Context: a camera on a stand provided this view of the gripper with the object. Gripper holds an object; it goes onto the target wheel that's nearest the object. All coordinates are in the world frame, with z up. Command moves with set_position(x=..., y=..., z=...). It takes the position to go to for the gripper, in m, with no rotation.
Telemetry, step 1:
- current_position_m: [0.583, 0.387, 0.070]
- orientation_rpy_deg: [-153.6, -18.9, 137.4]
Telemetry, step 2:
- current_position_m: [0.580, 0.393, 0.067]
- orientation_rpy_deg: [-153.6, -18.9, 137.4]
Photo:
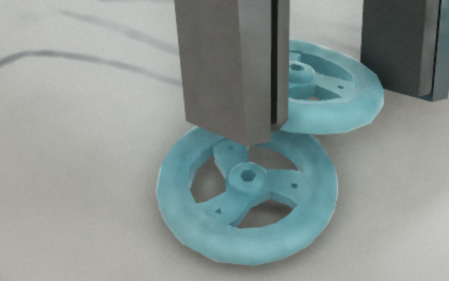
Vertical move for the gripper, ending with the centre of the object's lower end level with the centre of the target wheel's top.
set_position(x=0.580, y=0.393, z=0.060)
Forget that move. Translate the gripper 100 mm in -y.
set_position(x=0.580, y=0.293, z=0.067)
